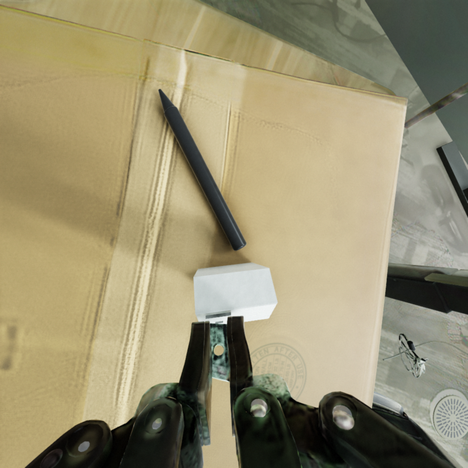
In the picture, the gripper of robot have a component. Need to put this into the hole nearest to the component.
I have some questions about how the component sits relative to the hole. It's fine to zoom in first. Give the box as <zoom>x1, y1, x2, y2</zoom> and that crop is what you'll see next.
<zoom>150, 290, 280, 420</zoom>
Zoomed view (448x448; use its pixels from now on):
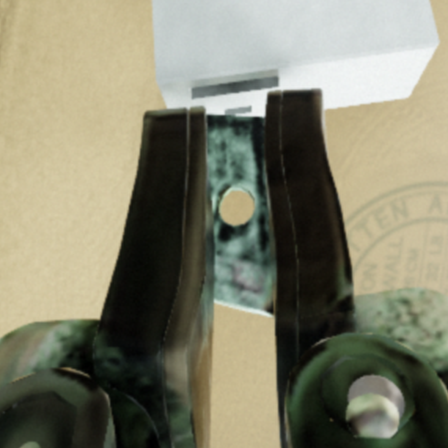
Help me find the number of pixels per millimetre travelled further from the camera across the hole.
1.9
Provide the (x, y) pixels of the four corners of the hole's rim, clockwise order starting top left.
[188, 88], [279, 75], [279, 87], [191, 99]
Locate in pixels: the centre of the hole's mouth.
[235, 87]
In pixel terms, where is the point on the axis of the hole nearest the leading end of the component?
[237, 109]
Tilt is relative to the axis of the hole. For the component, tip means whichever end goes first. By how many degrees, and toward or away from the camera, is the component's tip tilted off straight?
5.0 degrees, away from the camera.
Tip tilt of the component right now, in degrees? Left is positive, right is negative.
-3.5°
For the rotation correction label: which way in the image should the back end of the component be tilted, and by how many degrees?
Right, 3.5°
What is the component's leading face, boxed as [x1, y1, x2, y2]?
[199, 106, 267, 119]
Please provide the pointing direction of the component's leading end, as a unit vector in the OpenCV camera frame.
[-0.08, -0.78, 0.62]
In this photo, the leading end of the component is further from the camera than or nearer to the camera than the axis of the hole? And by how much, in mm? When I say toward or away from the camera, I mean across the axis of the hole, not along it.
Further, 1.8 mm
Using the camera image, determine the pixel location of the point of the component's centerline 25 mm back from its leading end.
[241, 316]
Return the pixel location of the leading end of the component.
[234, 112]
